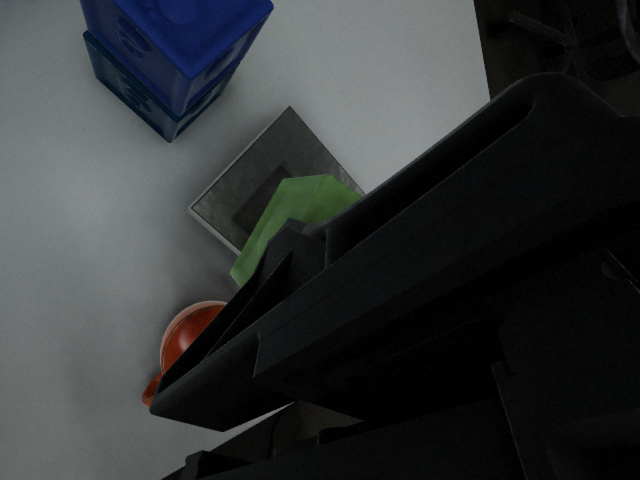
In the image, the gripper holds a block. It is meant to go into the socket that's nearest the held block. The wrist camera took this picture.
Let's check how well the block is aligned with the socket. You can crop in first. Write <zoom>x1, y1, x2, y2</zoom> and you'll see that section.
<zoom>130, 70, 480, 420</zoom>
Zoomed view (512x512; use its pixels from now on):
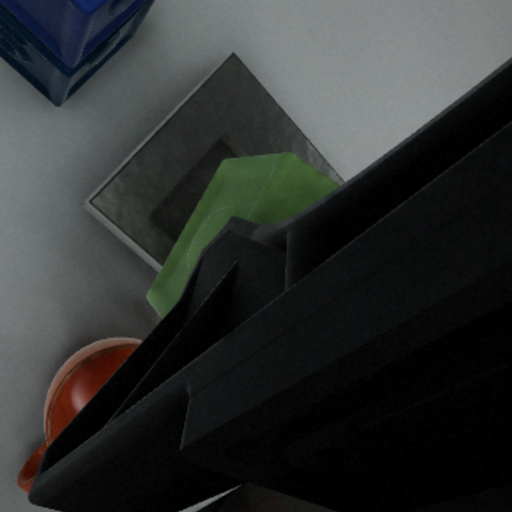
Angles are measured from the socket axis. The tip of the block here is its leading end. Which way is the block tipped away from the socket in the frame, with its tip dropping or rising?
rising
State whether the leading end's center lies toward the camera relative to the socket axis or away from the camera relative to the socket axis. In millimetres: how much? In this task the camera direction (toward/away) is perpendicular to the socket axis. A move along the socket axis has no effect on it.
Toward, 16.9 mm
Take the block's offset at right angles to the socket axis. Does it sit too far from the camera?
No.
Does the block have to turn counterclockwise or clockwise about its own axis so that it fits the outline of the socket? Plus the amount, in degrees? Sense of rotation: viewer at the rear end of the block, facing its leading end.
Clockwise, 13°
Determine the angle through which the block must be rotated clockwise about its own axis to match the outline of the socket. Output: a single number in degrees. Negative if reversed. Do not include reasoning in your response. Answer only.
13
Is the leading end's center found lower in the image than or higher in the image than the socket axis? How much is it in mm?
Lower, 19.9 mm
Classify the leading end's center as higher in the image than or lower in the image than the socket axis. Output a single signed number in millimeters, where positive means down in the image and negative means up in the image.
19.9
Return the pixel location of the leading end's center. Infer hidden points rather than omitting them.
[248, 262]
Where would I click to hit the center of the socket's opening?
[229, 213]
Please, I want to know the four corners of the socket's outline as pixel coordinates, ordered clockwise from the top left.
[225, 129], [300, 210], [233, 295], [146, 216]
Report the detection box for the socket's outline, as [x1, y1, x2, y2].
[146, 129, 300, 295]
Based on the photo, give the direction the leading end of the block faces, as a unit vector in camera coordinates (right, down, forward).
[-0.41, -0.13, 0.90]
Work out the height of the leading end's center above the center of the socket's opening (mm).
59.1 mm
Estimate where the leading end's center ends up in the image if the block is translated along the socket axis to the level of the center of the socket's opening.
[195, 255]
